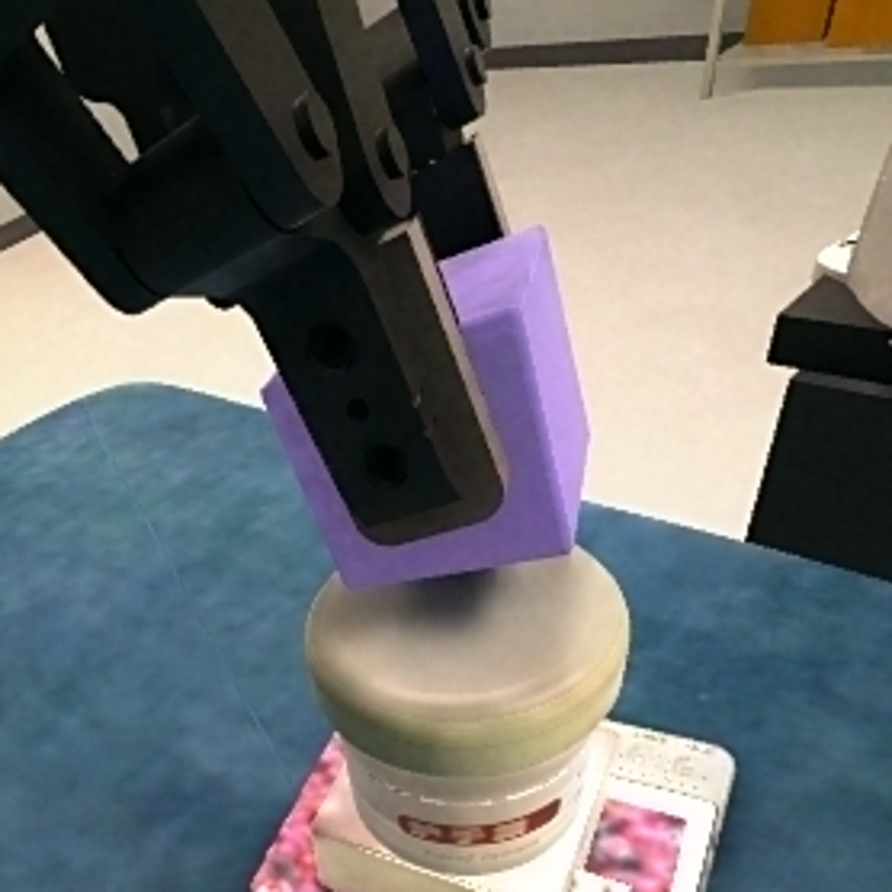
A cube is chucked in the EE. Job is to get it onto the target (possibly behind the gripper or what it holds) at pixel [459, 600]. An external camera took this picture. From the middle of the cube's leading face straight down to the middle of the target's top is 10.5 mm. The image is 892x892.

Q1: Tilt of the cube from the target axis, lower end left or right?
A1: Right
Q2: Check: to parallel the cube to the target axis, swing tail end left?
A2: No
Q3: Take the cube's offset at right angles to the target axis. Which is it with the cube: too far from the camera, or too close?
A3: Too far from the camera, 9.8 mm.
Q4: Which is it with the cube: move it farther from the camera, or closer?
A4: Move it closer to the camera, 9.8 mm.
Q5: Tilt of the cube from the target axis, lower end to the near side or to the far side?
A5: Near side
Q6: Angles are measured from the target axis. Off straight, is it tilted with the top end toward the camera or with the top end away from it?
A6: Top away
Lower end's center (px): (470, 513)
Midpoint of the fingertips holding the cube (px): (452, 416)
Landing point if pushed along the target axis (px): (471, 563)
